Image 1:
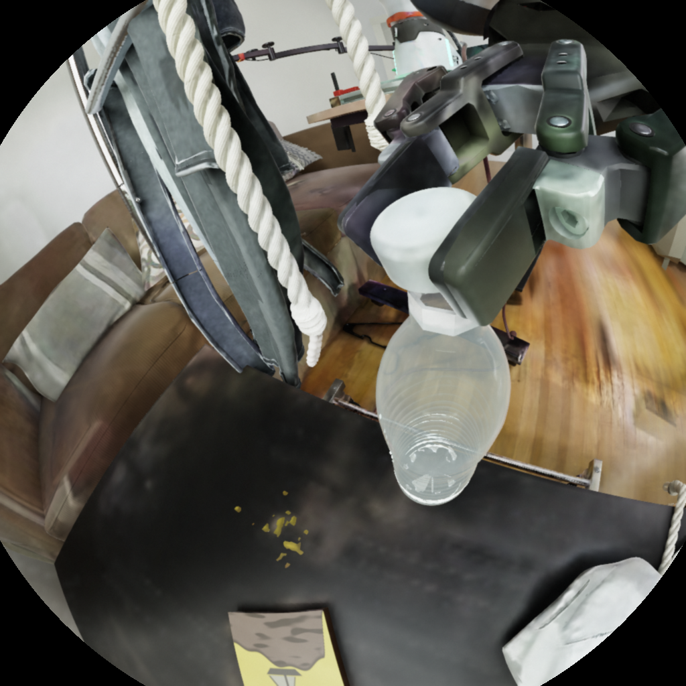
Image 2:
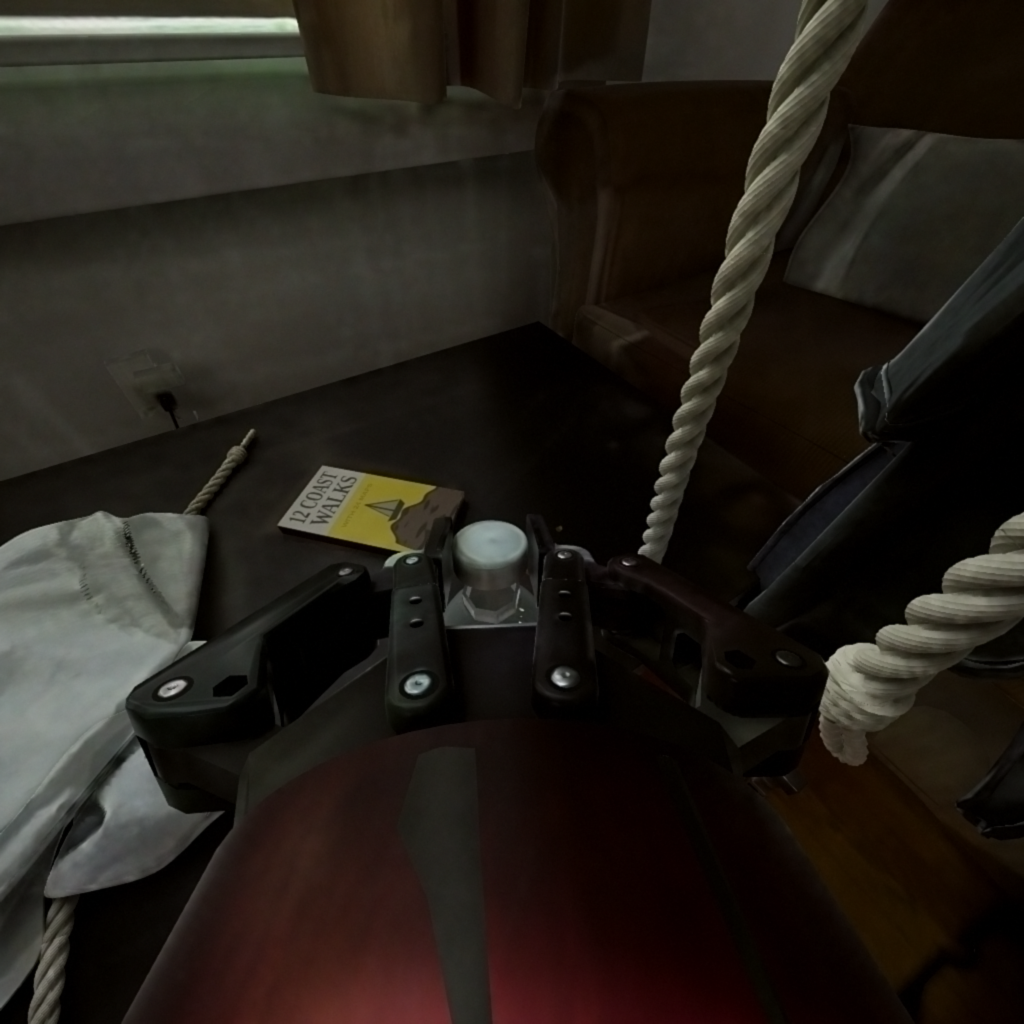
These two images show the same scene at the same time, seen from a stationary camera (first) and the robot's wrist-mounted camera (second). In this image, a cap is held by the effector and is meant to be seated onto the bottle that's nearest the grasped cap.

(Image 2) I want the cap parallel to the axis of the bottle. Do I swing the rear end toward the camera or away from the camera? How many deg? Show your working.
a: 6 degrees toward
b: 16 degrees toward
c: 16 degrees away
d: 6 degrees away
Leading end at (490, 564)
10 mm back along its center line: (489, 544)
If it were straight, that would be at (489, 549)
The difference has a component of 5.8 px away from the camera
At about 2.14 px/mm, that's 5.8 / 2.14 = 2.7 mm
Its rear end leans asin(2.7 / 10) = 16° that way, so its leading end points toward the camera
So: b
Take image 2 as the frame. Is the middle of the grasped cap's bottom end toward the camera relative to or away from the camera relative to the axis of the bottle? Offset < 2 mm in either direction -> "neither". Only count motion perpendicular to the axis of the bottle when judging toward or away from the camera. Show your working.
Image 2: leading end at (490, 564), bottle at (491, 588)
Image 1: leading end at (437, 251), bottle at (447, 287)
Let g be the gap along the axis, d the offset away from image 2's camera, and s the offset to the right in image 2
s ≈ 0.4 mm
In image 2 it looks 9.3 mm out along the axis: 0.5 g + 0.87 d = 9.3
In image 1 it looks 9.3 mm out along the axis: 0.8 g - 0.44 d + 0.4 s = 9.3
Solving: g = 13.1 mm, d = 3.1 mm
So: away
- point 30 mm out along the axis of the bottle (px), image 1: (442, 187)
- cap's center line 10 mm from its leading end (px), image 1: (427, 221)
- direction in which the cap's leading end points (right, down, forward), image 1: [0.47, 0.51, 0.72]
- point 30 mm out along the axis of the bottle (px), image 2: (488, 546)
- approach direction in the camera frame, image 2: [-0.01, 0.65, 0.76]
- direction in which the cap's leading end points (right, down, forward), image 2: [0.01, 0.83, 0.56]
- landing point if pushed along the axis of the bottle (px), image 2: (491, 581)
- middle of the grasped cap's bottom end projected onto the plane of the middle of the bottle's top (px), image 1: (439, 291)
